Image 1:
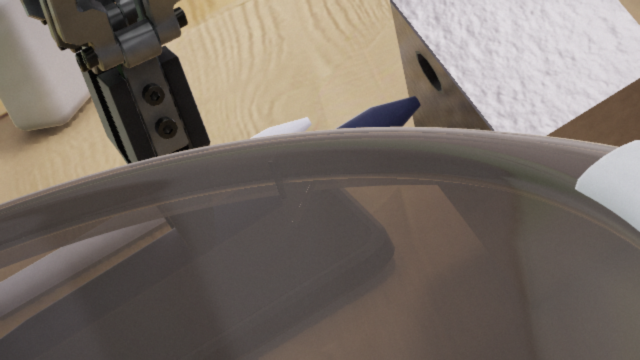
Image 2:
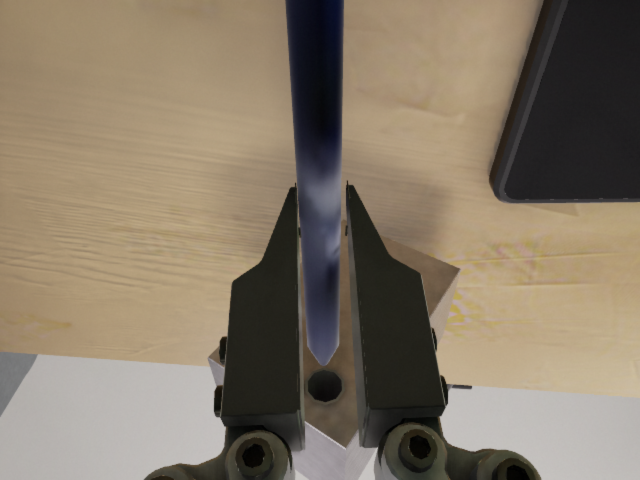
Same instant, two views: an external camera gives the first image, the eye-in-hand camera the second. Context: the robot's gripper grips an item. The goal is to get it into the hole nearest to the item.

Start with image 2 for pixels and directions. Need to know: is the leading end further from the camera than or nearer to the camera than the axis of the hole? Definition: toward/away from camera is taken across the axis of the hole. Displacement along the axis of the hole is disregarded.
Further

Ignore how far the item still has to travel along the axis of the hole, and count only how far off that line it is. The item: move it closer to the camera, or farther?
Closer

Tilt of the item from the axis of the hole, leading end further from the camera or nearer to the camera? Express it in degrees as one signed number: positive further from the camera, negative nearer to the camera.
0

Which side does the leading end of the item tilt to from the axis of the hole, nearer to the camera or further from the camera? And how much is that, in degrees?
0°
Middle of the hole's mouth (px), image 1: [429, 72]
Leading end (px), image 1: [417, 100]
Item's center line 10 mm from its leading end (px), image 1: [387, 119]
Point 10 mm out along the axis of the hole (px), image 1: [399, 90]
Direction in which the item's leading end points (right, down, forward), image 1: [0.84, -0.52, 0.15]
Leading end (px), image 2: [323, 361]
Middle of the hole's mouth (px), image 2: [324, 385]
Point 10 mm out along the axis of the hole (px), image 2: [324, 370]
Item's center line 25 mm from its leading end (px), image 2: [322, 318]
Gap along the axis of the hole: 6.7 mm
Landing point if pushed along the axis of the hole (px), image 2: [323, 372]
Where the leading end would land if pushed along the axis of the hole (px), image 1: [437, 88]

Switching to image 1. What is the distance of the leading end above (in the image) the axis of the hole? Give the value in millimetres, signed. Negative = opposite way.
-5.0
